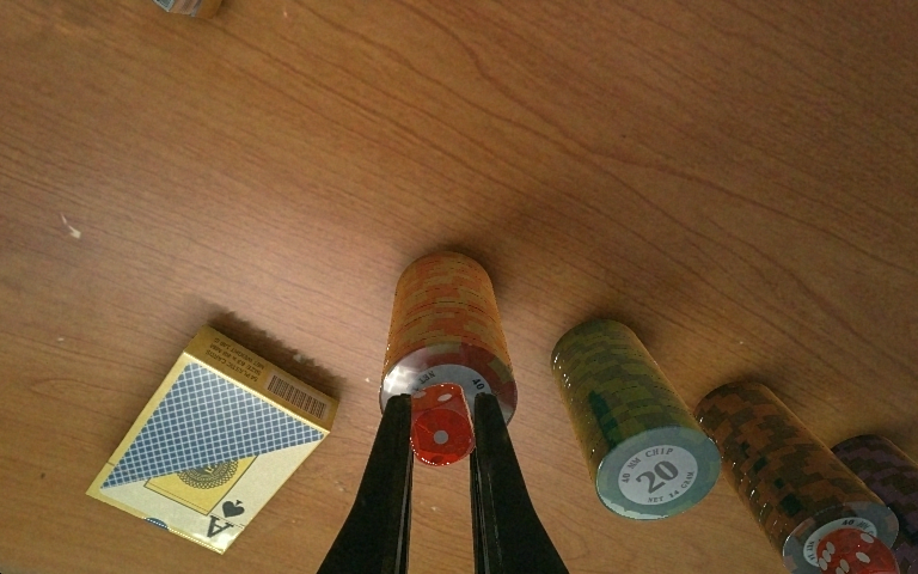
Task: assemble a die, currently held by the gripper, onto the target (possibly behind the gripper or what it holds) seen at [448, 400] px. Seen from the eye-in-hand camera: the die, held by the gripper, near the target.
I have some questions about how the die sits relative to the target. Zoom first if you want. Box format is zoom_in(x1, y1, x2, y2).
zoom_in(310, 280, 590, 560)
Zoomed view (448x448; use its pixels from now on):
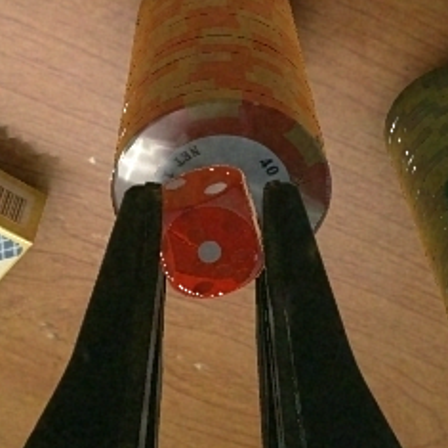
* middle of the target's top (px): (222, 193)
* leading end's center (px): (208, 209)
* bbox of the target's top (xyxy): [110, 98, 331, 278]
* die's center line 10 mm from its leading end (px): (209, 235)
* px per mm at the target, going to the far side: 4.5
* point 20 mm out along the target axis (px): (224, 273)
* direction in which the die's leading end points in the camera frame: [-0.05, -0.18, 0.98]
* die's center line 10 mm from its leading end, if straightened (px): (208, 248)
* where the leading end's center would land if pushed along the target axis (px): (208, 195)

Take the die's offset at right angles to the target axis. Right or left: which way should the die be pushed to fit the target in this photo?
It should be pushed to the right.

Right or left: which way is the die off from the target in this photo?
It's off to the left.

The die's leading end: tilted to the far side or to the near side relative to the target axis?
far side

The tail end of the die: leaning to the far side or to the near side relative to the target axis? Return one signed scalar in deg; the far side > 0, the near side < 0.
-14.7
